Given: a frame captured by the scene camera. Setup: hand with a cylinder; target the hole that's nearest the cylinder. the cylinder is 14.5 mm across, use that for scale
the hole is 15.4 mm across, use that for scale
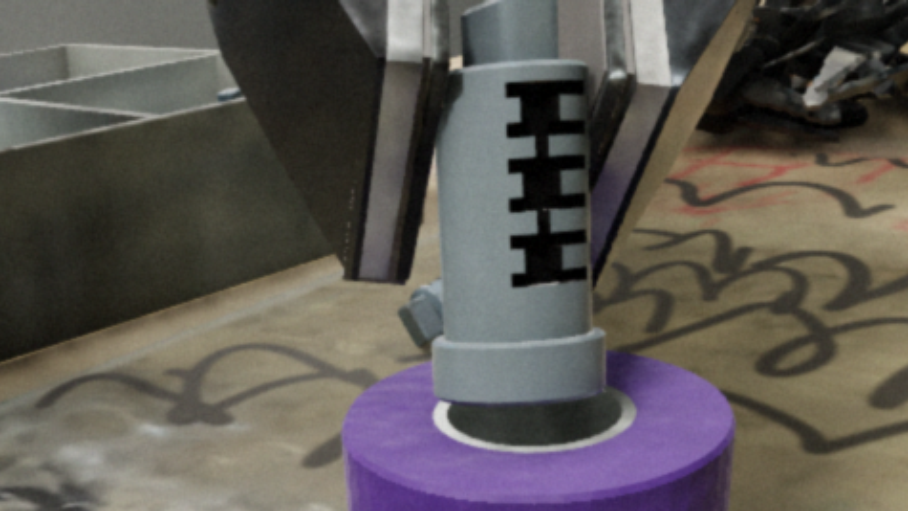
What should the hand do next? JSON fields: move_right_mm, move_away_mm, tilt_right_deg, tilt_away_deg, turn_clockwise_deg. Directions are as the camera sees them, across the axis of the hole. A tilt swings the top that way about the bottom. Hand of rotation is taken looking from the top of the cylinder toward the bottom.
{"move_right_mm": 1.2, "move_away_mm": 3.1, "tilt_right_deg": 1, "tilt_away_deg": -13, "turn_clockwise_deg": 0}
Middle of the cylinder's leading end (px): (519, 393)
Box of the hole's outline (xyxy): [446, 379, 621, 446]
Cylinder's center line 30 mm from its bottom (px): (507, 15)
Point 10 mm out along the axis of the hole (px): (533, 301)
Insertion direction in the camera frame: [0.08, 0.88, 0.48]
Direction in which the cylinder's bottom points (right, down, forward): [0.07, 0.96, 0.27]
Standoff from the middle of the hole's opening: 2.9 mm
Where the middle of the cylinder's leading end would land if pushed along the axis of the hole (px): (519, 424)
